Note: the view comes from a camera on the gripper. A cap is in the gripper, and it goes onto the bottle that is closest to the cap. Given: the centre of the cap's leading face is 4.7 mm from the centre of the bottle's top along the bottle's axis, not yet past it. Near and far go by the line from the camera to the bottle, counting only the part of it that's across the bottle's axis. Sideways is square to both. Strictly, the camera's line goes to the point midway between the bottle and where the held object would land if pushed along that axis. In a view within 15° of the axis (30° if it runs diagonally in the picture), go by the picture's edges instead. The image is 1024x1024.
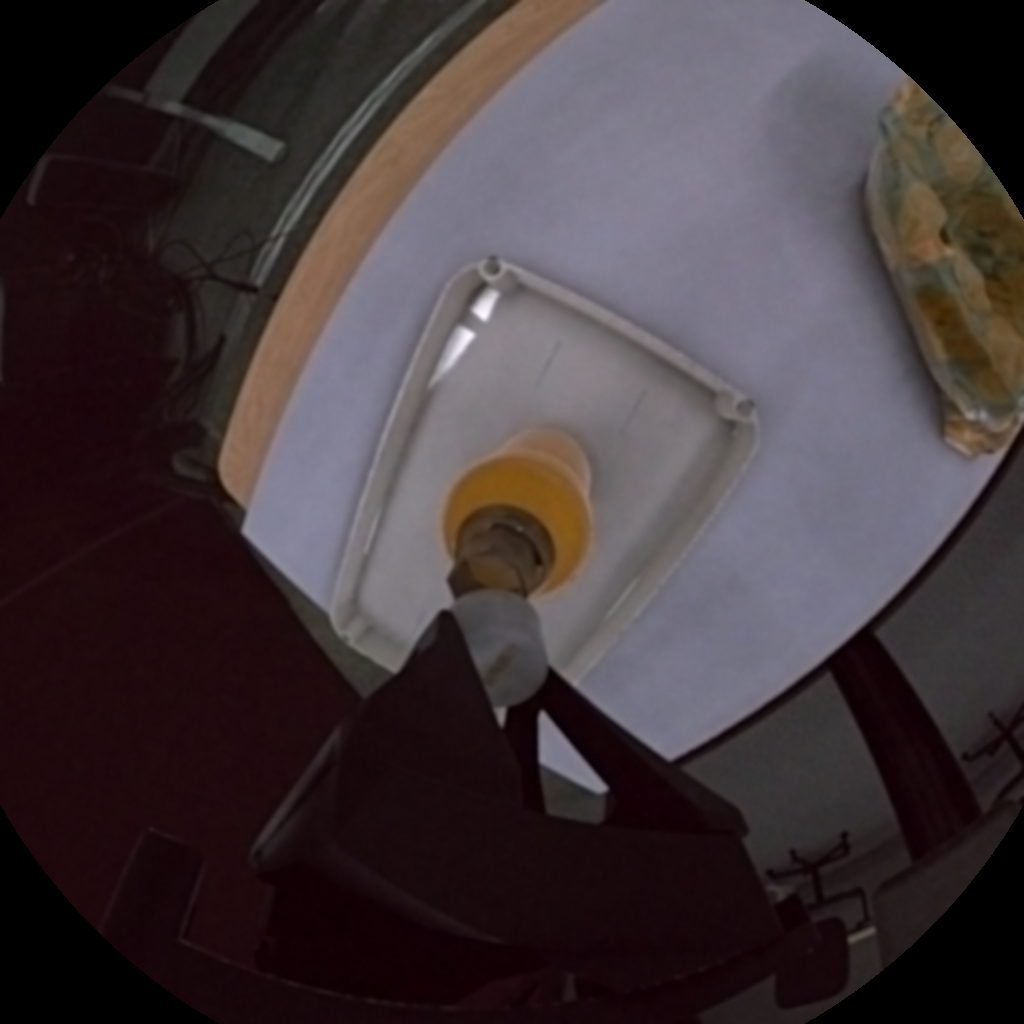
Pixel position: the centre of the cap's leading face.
[491, 631]
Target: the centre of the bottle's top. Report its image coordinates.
[486, 588]
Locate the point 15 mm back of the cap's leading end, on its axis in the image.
[492, 663]
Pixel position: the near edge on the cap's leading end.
[508, 590]
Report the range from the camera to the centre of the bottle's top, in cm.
12.3 cm
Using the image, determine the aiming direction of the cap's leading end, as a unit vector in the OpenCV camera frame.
[-0.08, -0.34, 0.94]
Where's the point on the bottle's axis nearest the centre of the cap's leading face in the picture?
[482, 596]
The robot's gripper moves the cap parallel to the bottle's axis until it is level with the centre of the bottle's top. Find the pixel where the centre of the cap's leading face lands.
[494, 622]
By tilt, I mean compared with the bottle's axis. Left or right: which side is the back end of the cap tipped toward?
Right
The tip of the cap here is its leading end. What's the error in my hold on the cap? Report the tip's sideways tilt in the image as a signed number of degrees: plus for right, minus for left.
-15°
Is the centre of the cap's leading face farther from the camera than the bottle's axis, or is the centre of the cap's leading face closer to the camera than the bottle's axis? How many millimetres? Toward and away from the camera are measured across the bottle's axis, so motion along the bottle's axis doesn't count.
Farther, 11.0 mm
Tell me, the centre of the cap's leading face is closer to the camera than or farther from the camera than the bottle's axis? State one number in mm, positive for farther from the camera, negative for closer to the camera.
+11.0
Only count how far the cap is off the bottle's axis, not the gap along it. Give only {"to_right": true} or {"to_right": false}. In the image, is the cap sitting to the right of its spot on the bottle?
{"to_right": true}
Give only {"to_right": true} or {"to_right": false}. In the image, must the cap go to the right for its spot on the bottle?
{"to_right": false}
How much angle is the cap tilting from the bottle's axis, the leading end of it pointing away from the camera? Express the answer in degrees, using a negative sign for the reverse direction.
+8
